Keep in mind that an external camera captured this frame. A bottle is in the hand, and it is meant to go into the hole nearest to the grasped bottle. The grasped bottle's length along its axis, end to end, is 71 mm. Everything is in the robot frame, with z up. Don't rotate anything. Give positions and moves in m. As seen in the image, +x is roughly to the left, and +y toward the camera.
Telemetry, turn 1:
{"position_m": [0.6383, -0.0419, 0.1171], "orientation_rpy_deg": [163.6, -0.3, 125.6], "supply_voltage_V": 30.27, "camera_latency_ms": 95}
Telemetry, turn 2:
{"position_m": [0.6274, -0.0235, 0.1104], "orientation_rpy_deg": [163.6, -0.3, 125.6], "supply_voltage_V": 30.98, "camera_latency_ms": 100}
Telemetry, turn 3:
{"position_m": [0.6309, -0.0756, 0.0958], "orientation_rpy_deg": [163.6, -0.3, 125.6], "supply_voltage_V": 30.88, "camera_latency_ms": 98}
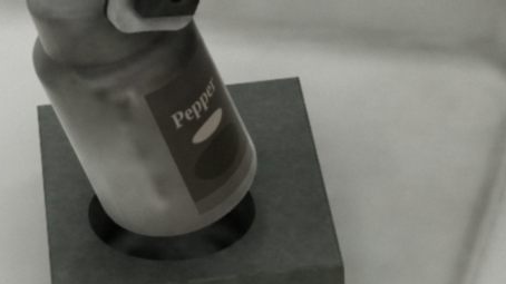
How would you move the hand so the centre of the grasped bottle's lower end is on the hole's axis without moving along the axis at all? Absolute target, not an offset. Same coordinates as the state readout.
[0.6334, -0.0735, 0.0958]
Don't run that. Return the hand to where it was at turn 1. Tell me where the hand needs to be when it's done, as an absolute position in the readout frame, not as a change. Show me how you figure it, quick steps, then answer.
Now at [0.6309, -0.0756, 0.0958]
Move by [0.0074, 0.0337, 0.0213]
x: 0.6309 + 0.0074 = 0.6383
y: -0.0756 + 0.0337 = -0.0419
z: 0.0958 + 0.0213 = 0.1171
=> [0.6383, -0.0419, 0.1171]
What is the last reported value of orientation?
[163.6, -0.3, 125.6]
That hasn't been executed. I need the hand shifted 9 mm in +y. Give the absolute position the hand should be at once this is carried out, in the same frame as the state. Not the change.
[0.6309, -0.0666, 0.0958]
